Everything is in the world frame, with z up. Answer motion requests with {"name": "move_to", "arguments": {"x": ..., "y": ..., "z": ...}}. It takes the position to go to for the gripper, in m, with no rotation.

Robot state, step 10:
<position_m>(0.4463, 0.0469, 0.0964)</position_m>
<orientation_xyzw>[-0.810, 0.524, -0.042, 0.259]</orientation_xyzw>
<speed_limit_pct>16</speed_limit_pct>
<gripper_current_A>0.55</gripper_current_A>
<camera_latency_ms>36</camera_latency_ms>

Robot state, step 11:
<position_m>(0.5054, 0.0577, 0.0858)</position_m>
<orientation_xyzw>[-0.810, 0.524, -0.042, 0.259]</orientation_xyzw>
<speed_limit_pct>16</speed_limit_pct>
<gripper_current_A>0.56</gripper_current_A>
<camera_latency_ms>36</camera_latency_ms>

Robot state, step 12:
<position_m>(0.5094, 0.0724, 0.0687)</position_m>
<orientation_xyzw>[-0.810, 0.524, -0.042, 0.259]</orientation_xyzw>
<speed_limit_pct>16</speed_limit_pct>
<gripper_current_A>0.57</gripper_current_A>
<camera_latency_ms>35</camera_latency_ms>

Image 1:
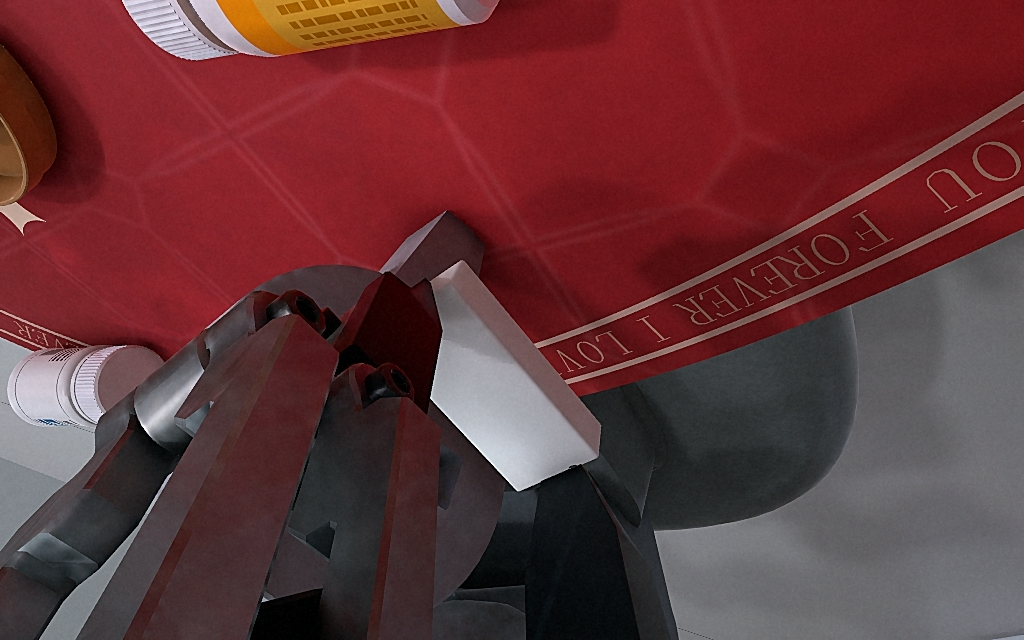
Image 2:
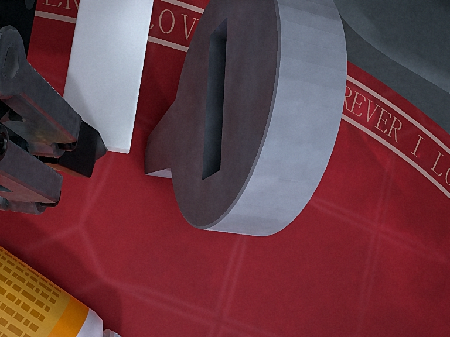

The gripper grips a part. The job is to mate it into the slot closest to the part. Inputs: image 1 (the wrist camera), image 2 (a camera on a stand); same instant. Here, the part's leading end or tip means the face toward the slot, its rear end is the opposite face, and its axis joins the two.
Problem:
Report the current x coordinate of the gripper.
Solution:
0.5094

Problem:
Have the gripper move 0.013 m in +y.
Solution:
{"name": "move_to", "arguments": {"x": 0.5094, "y": 0.0854, "z": 0.0687}}

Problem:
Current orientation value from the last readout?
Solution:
[-0.810, 0.524, -0.042, 0.259]
